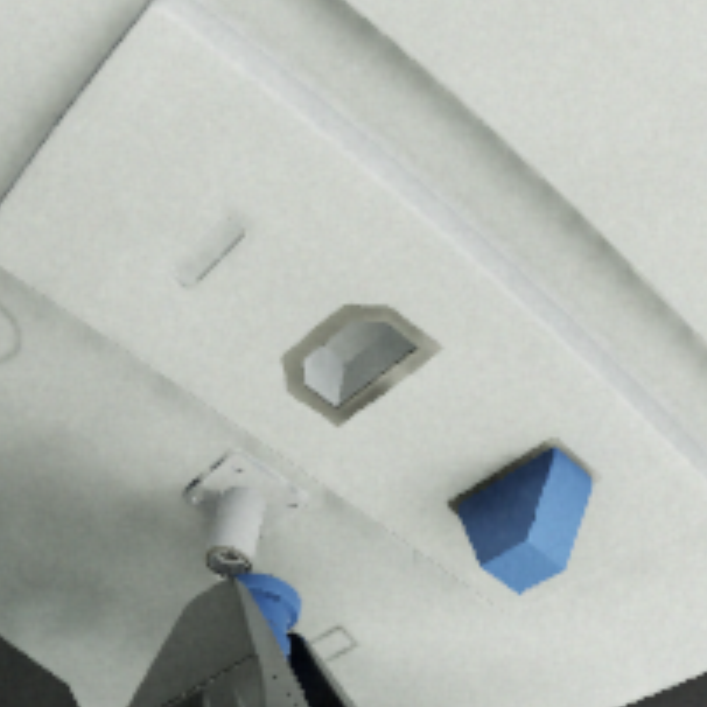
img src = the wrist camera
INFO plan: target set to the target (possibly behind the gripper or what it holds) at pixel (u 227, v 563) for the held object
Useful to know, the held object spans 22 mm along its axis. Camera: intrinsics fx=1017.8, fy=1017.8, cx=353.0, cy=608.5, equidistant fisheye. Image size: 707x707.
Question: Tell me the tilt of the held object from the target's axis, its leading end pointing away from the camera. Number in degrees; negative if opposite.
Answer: -1.6
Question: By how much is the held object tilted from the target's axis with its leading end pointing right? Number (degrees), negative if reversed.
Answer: 0.4
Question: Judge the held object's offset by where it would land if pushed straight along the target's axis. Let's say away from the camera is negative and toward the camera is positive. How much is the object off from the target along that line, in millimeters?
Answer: -2.6 mm
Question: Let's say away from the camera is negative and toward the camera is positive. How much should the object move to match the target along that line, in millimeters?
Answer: +2.6 mm
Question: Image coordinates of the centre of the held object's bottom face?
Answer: (261, 596)
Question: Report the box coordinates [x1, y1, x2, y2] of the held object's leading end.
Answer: [221, 570, 302, 620]
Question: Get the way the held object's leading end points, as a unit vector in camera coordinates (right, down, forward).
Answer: [0.14, -0.81, 0.57]
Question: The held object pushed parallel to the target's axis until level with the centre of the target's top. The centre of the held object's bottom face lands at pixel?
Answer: (265, 582)
